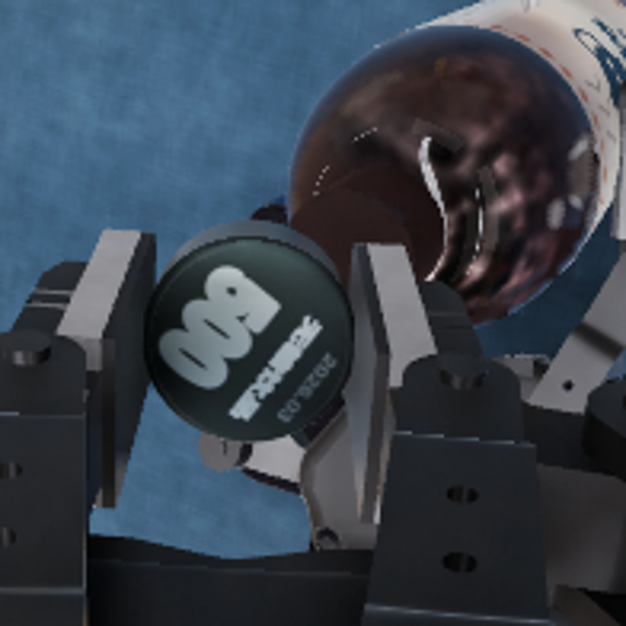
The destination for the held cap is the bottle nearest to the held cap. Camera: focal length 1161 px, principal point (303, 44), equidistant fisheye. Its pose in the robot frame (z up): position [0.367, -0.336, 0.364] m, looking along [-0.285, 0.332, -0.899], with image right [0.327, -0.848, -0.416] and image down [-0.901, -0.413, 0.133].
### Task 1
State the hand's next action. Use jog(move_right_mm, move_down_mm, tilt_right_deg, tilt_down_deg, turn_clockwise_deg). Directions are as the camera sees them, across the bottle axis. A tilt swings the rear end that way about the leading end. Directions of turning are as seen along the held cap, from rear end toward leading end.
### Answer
jog(-0.5, 2.8, -26, 8, 0)
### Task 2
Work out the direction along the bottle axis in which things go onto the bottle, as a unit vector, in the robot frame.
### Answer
[0.00, 0.00, -1.00]
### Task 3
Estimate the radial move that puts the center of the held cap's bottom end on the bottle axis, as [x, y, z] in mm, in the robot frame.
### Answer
[-2.8, -0.5, 0.0]
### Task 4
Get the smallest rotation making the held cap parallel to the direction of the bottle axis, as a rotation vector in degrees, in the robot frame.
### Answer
[-21, -17, 0]
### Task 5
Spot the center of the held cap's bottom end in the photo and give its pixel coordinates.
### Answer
(251, 316)
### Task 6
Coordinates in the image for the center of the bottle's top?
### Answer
(348, 257)
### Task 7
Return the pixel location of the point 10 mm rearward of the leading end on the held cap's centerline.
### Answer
(249, 333)
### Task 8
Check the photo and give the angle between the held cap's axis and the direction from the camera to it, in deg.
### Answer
13
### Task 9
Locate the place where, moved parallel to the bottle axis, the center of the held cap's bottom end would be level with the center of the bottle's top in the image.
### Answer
(351, 242)
